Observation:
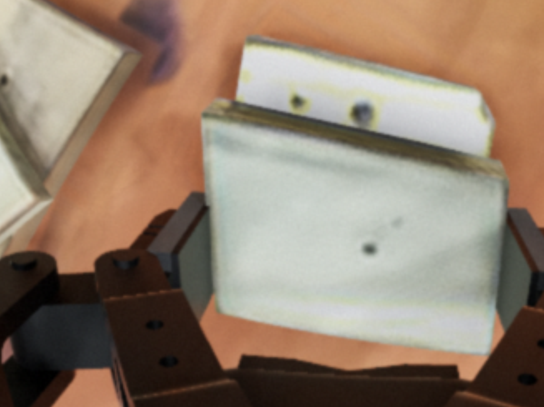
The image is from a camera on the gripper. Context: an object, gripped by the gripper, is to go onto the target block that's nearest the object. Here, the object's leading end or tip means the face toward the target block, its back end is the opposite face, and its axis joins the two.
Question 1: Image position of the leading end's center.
(356, 222)

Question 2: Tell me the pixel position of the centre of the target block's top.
(360, 138)

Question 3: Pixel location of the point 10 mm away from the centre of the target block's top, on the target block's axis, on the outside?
(359, 142)

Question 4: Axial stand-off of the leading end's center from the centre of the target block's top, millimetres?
Unclear from nearly end-on: probably 3 to 20 mm. A side view would settle it.

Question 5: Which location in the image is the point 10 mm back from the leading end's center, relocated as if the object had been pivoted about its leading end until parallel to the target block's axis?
(354, 232)

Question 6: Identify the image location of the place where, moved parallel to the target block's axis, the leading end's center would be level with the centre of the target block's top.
(357, 216)

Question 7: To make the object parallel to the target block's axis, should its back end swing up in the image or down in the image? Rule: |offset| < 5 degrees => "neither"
Up

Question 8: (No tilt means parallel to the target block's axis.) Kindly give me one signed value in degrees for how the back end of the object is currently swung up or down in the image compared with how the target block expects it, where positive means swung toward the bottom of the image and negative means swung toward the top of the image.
+7.1°

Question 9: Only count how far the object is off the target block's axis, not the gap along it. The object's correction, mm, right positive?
1 mm

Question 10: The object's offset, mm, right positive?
-1 mm

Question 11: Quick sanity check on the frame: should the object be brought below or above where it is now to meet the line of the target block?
Above

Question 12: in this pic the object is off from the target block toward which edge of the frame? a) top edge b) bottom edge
b
